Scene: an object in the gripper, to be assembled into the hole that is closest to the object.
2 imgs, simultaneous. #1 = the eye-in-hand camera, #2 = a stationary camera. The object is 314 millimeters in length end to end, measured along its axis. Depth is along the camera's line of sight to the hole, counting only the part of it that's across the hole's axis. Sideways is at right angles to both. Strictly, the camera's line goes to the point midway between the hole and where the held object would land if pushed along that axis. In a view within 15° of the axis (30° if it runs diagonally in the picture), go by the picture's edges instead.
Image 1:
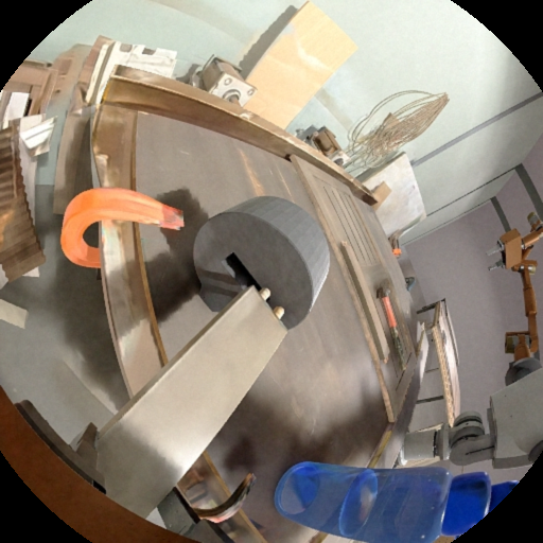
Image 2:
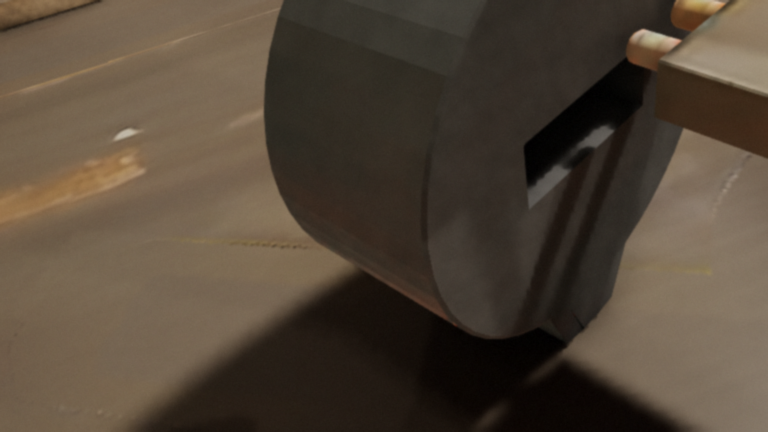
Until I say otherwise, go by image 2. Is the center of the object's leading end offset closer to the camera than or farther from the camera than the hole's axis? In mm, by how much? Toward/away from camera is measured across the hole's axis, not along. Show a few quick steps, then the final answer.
Image 2: leading end at [656, 27], hole at [588, 123]
Image 1: leading end at [273, 300], hole at [245, 280]
Let g be the gap along the axis, d the offset away from image 2's camera, and s the offset downward in image 2
s ≈ -27.0 mm
In image 2 it looks 6.8 mm out along the axis: 0.89 g + 0.46 d + 0.03 s = 6.8
In image 1 it looks 28.2 mm across the axis (down is positive): 0.68 d - 0.74 s = 28.2
Solving: g = 2.3 mm, d = 12.1 mm
Answer: Farther, 12.1 mm
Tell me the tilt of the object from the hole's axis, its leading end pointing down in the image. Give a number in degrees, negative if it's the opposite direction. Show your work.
Leading end at [656, 27]
20 mm back along its center line: [732, 48]
If it were straight, that would be at [733, 46]
The difference has a component of 2.8 px down in the image
At about 4.48 px/mm, that's 2.8 / 4.48 = 0.6 mm
Its rear end leans asin(0.6 / 20) = 2° that way, so its leading end points up in the image
Answer: -2
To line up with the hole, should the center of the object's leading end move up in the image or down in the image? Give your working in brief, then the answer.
Leading end at [656, 27], hole at [588, 123]
Gap along the axis ≈ 2.4 mm
Pushed straight in, it lands at [647, 24]
Its miss has a component of 111.6 px up in the image
Scale that way ≈ 4.13 px/mm
Offset = 111.6 / 4.13 = 27.0 mm
Answer: Down
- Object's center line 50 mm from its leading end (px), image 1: [239, 341]
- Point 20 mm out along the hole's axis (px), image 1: [232, 293]
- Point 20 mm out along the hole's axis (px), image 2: [661, 149]
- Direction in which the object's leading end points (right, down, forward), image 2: [-0.68, -0.40, 0.61]
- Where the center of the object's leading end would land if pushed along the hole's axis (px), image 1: [274, 298]
